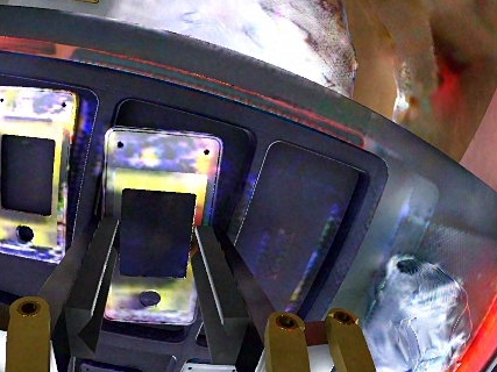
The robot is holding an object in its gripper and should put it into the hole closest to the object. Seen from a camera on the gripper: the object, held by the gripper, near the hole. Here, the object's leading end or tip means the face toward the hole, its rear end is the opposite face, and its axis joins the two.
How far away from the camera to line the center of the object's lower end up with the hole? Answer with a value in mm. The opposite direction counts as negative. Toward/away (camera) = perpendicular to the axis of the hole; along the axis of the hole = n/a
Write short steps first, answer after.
Leading end at (155, 235), hole at (155, 244)
Gap along the axis ≈ 18.5 mm
Pushed straight in, it lands at (155, 221)
Its miss has a component of 23.0 px towards the camera
Scale that way ≈ 1.62 px/mm
Offset = 23.0 / 1.62 = 14.2 mm
Final answer: 14.2
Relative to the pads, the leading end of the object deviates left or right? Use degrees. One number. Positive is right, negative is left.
0
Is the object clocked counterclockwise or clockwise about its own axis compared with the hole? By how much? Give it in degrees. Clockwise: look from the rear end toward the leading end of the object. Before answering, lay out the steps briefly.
Across its leading end, its midline runs from (103, 231) to (207, 239)
Matched to the hole, that would run from (104, 223) to (205, 246)
So it's rolled about 9° counterclockwise
Final answer: counterclockwise, 9 degrees
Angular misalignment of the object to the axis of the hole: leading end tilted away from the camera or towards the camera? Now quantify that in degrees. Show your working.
Leading end at (155, 235)
10 mm back along its center line: (155, 244)
If it were straight, that would be at (155, 244)
The difference has a component of 0.2 px towards the camera
At about 1.92 px/mm, that's 0.2 / 1.92 = 0.1 mm
Its rear end leans asin(0.1 / 10) = 1° that way, so its leading end points away from the camera
Final answer: away, 1 degree
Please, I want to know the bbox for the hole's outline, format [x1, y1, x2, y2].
[74, 92, 262, 345]
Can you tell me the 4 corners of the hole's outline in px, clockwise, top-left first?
(117, 92), (262, 133), (184, 345), (74, 325)
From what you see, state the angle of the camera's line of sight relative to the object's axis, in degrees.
25 degrees
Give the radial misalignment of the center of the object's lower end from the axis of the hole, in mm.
14.2 mm
